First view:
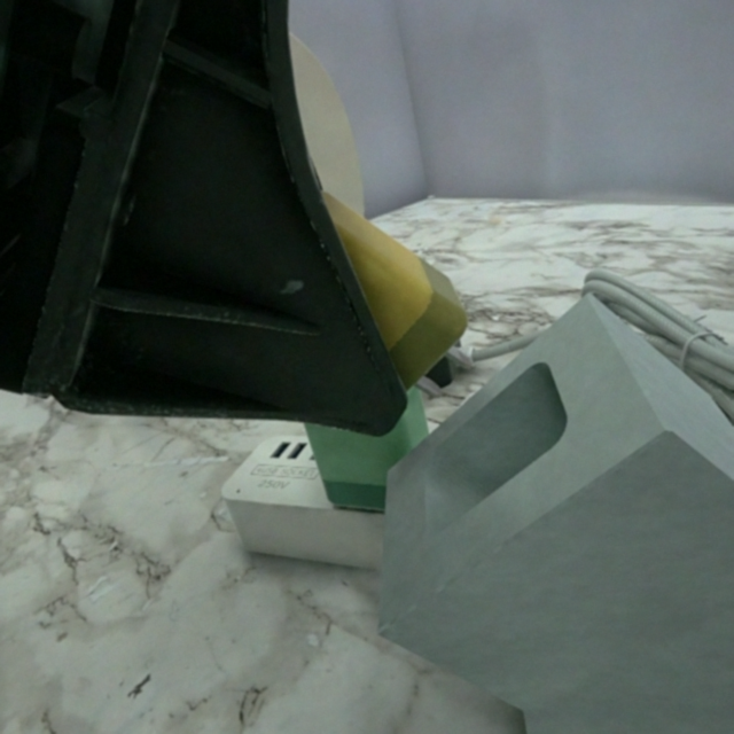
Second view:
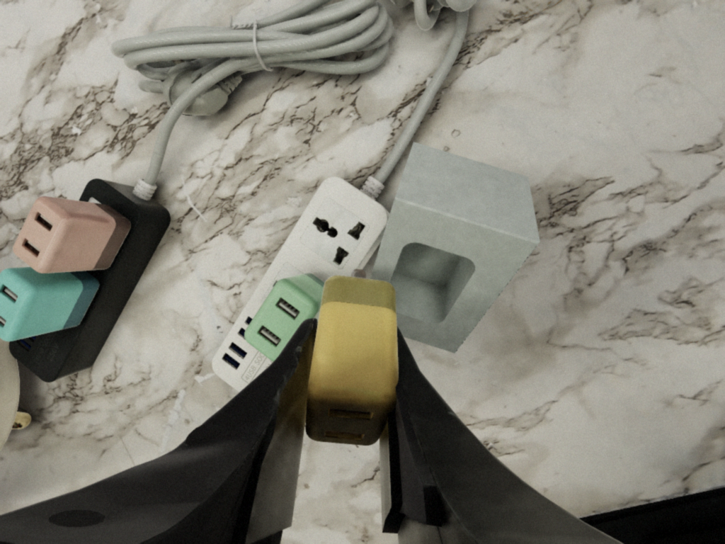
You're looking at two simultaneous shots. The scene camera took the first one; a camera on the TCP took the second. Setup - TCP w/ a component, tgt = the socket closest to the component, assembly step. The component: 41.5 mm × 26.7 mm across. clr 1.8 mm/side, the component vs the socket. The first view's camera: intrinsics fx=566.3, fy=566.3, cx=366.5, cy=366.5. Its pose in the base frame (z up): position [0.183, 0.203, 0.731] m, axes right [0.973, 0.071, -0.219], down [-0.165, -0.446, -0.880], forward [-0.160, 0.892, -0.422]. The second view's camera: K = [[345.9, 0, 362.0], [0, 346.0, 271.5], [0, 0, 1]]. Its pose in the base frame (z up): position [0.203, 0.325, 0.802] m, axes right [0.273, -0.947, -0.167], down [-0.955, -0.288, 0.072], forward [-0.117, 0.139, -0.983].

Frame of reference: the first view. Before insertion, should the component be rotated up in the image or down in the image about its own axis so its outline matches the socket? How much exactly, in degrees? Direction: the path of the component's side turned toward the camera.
down, 2.8°

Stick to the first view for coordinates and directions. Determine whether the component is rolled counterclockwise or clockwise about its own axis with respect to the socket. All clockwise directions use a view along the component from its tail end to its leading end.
counterclockwise

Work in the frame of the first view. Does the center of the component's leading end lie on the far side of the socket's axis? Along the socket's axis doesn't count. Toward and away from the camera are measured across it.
yes

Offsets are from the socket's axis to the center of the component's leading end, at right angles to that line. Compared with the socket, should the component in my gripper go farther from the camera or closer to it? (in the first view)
It should go closer to the camera.

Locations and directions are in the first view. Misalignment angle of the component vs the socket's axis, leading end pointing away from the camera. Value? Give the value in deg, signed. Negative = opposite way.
10.9

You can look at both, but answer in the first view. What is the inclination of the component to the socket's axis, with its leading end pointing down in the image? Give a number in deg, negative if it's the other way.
-4.6

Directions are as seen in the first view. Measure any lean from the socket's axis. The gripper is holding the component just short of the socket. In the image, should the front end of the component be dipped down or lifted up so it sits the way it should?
down

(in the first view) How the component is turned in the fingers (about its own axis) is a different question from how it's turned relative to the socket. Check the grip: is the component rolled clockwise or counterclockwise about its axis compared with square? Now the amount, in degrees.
clockwise, 5.9°

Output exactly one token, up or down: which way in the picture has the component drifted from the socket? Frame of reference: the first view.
up

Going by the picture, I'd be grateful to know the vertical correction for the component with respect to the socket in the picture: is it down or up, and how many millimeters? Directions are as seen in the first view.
Down, 10 mm
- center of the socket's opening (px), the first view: (486, 447)
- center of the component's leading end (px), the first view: (454, 378)
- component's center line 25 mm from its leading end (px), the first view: (387, 338)
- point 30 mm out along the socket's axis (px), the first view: (389, 380)
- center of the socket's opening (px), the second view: (424, 287)
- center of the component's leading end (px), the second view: (357, 280)
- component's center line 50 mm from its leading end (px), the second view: (349, 388)
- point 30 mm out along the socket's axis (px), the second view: (415, 343)
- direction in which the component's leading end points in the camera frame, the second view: [0.04, -0.72, 0.69]
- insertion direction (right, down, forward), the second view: [0.24, -0.68, 0.69]
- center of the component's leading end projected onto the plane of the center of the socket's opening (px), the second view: (359, 272)
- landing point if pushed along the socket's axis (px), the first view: (467, 387)

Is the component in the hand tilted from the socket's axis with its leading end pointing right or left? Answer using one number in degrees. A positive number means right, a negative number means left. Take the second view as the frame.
-11.8

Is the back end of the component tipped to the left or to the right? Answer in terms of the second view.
right

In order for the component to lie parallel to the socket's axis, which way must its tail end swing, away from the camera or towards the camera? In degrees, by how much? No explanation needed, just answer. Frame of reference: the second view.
towards, 0.1°

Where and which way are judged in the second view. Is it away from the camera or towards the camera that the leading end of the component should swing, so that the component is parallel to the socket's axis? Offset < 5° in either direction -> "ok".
ok
